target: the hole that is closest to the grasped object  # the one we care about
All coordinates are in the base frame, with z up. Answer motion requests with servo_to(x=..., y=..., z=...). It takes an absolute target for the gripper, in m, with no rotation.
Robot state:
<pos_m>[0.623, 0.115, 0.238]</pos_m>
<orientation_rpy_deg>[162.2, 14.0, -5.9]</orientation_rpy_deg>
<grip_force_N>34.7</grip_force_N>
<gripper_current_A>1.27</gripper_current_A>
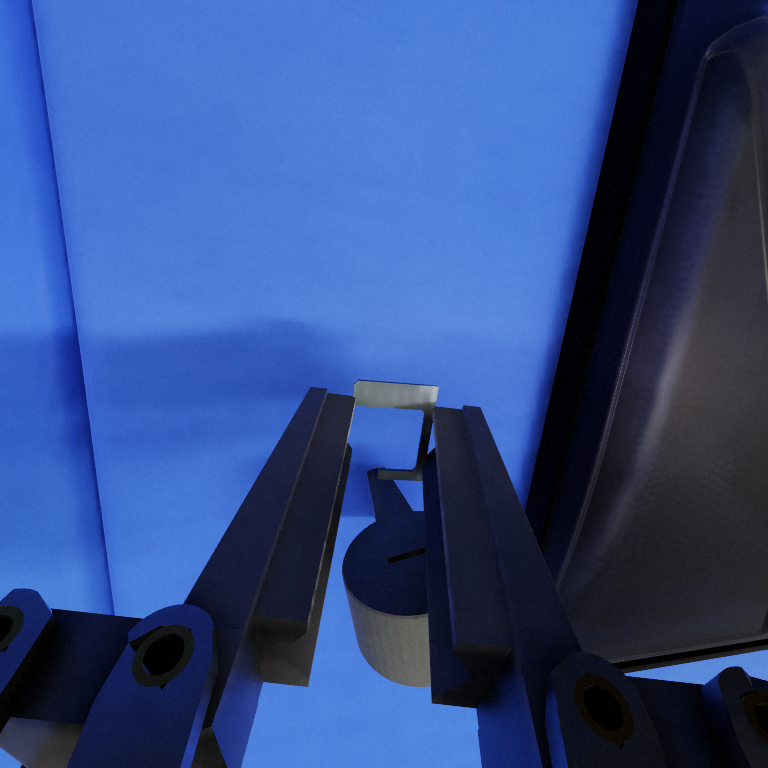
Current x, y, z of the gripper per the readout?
[0.623, 0.115, 0.238]
